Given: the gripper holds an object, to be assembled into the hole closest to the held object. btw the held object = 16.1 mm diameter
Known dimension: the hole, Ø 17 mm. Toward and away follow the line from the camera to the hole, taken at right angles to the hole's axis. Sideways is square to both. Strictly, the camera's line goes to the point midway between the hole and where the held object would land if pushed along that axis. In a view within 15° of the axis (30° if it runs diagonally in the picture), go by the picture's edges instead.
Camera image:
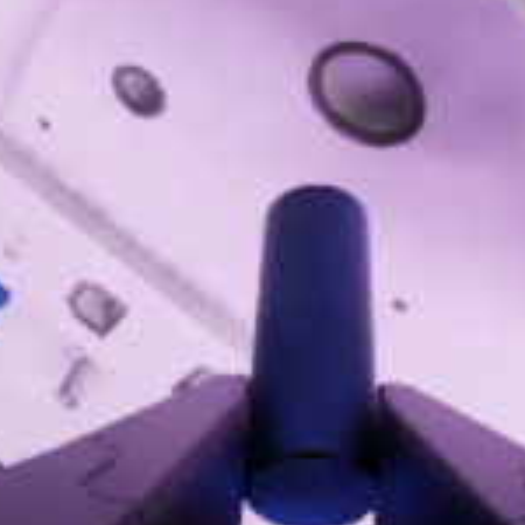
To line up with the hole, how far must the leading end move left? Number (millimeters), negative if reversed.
4.7

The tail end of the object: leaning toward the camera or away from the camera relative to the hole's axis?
toward

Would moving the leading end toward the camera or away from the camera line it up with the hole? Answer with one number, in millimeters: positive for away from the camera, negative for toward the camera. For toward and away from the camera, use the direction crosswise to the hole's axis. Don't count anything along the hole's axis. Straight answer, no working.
-1.1

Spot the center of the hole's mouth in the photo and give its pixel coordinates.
(365, 95)

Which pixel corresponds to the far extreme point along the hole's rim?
(346, 125)

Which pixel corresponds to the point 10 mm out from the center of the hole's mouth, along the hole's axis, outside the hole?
(342, 128)

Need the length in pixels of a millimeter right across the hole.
5.8

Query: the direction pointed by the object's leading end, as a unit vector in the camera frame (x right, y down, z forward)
[-0.04, -0.72, 0.69]

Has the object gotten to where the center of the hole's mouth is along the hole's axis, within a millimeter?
no

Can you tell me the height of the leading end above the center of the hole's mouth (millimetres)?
29.4 mm

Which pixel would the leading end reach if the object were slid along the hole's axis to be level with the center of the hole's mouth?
(386, 114)
